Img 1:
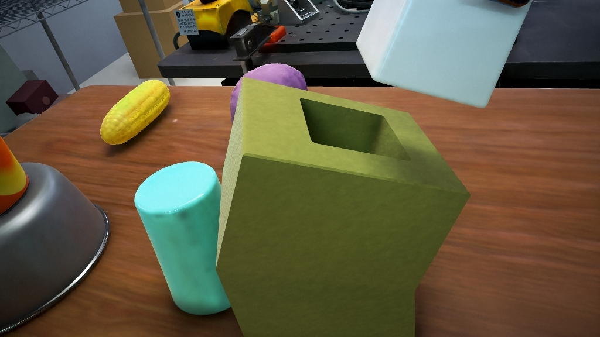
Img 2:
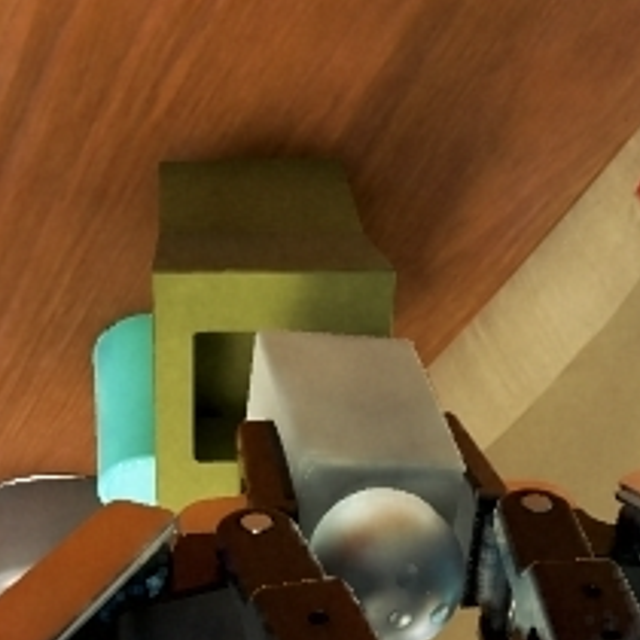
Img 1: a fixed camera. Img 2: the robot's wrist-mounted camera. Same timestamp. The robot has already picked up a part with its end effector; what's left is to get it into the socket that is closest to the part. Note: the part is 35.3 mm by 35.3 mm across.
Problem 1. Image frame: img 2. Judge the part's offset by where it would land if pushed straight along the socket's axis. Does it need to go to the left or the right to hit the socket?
left

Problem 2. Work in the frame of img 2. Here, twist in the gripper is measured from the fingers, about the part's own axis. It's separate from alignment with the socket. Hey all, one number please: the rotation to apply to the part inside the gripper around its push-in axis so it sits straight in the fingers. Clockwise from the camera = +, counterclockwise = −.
-6°

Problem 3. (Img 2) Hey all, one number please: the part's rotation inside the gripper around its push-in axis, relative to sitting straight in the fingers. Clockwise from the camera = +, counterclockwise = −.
6°

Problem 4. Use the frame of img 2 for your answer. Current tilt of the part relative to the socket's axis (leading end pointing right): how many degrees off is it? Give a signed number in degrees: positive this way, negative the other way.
-1

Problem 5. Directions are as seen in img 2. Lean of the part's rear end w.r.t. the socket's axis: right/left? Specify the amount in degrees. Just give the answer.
1° right

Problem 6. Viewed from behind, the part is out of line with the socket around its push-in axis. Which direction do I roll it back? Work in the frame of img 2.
Counterclockwise

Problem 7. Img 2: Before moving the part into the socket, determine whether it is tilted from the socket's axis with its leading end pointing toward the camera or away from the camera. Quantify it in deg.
1° toward

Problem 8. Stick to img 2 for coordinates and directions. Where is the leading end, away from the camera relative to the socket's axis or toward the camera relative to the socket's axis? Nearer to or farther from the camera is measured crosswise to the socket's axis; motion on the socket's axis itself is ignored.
Toward

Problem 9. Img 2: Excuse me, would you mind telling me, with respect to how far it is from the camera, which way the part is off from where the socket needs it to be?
Too near the camera
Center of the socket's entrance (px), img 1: (352,127)
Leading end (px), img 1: (414,74)
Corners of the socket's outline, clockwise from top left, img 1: (299,97), (383,115), (412,161), (311,142)
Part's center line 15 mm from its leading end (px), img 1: (434,28)
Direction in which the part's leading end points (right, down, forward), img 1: [-0.26, 0.82, 0.51]
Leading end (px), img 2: (325,406)
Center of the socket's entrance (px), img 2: (263,398)
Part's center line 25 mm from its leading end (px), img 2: (343,456)
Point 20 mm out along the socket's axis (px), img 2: (269,431)
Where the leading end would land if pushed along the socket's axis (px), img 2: (310,365)
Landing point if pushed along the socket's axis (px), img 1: (383,147)

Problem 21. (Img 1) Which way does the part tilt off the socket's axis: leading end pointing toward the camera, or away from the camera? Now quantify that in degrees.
1° away
